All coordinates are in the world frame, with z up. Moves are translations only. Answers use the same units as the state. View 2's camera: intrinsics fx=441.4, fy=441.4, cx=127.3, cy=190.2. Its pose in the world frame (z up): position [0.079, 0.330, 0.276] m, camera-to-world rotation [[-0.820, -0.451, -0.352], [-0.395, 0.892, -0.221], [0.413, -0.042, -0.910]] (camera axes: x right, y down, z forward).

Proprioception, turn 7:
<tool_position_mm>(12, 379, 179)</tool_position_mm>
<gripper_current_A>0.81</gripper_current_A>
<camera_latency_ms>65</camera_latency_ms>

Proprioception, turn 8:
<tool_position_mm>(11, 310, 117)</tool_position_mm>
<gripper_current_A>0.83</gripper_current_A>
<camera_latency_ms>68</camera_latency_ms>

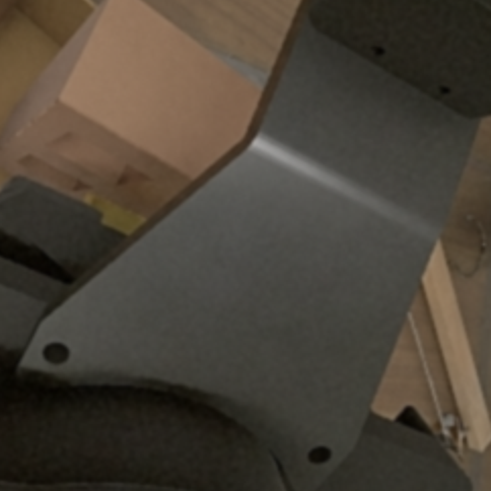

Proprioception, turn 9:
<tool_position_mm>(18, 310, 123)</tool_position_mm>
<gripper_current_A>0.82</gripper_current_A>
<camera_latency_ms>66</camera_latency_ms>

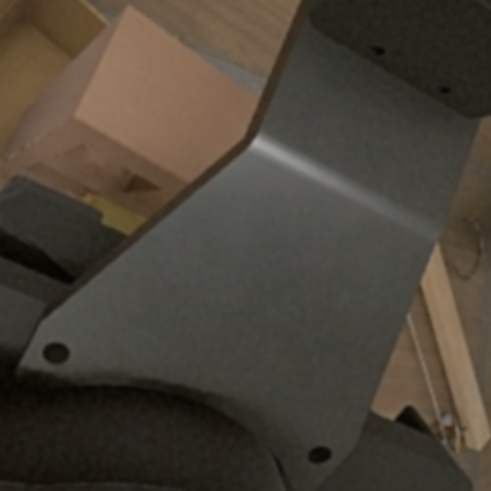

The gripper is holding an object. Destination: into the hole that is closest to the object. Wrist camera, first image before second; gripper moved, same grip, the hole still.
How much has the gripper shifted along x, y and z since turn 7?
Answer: (6, -69, -56)

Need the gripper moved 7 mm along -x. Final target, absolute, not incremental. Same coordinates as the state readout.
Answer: (11, 310, 123)

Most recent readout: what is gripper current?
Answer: 0.82 A
